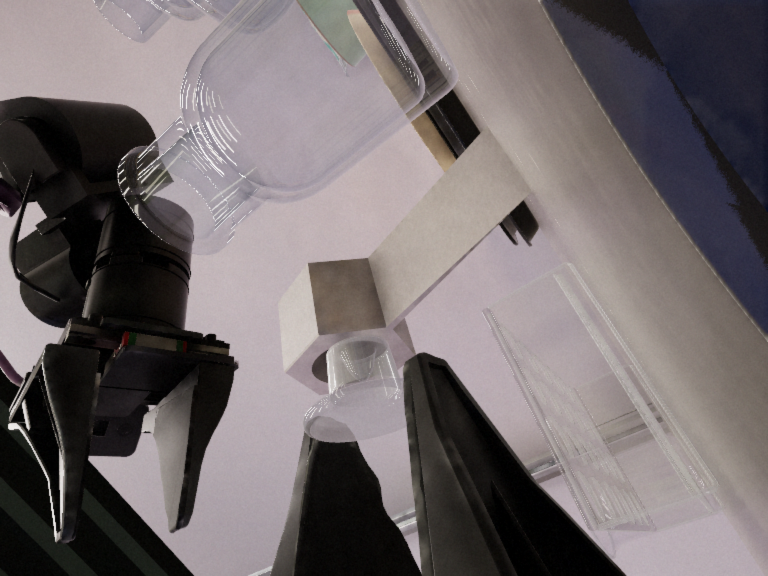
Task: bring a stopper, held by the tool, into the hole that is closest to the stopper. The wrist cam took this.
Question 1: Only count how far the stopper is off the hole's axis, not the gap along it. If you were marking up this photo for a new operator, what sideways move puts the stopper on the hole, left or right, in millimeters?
Left, 2.5 mm

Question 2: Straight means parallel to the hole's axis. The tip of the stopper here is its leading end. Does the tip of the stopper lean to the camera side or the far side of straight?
It leans to the camera side, by 5°.

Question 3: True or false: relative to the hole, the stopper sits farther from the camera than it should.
False
